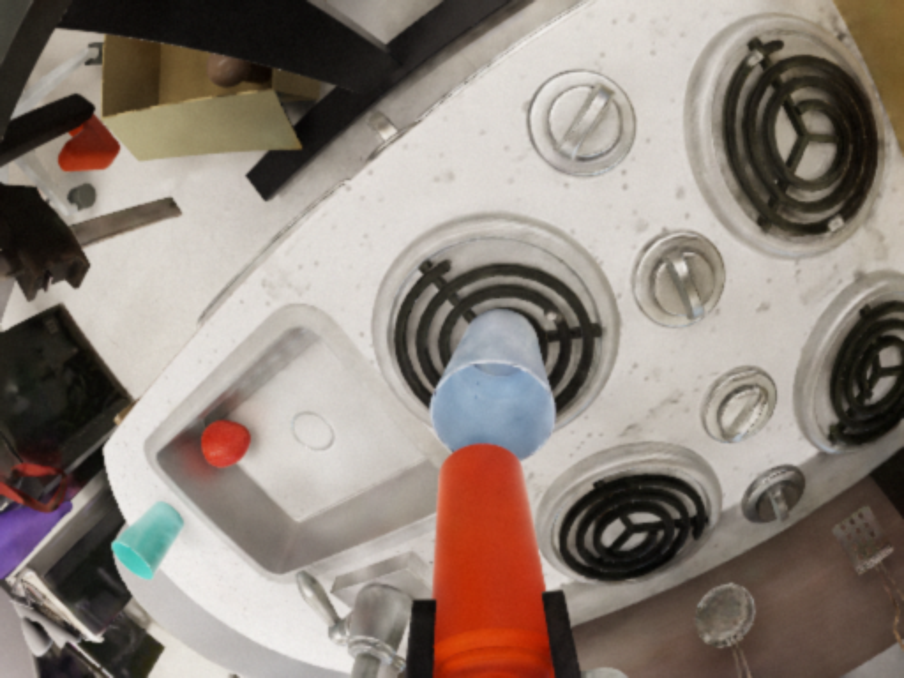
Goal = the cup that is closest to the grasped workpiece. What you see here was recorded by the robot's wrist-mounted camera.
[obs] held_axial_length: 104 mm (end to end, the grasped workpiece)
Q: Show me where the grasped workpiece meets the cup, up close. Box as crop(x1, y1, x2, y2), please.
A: crop(240, 128, 790, 678)
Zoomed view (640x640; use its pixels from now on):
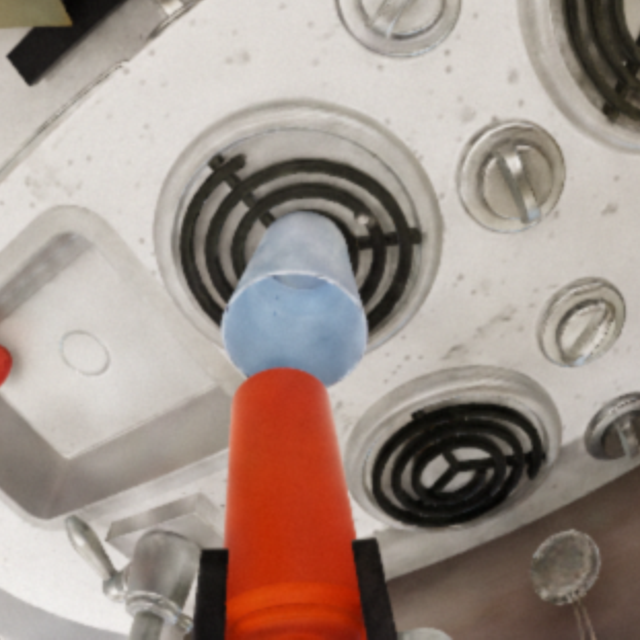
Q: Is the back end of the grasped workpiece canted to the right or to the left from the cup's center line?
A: right
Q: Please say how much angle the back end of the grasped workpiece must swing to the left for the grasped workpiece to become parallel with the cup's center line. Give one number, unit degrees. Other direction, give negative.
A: 7
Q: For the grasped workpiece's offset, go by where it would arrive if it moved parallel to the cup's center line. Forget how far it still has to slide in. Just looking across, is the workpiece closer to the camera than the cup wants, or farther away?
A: farther away
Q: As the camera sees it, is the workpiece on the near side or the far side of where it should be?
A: the far side
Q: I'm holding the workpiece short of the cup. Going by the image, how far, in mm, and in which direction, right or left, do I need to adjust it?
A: 1.7 mm, right
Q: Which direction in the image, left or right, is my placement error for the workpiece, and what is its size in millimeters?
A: Left, 1.7 mm
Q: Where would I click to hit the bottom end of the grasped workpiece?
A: (280, 404)
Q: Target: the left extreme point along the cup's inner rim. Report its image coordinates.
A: (223, 328)
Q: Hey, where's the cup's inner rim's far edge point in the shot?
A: (287, 391)
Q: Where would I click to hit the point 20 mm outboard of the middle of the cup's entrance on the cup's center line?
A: (290, 372)
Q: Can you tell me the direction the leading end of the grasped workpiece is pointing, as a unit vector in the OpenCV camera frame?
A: [0.01, -0.38, 0.93]
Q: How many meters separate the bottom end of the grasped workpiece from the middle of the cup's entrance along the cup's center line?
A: 0.0077 m
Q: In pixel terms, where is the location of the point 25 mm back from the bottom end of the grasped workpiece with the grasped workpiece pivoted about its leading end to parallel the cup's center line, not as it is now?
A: (274, 457)
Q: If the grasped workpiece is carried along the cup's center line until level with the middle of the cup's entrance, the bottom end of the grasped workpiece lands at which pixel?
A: (282, 390)
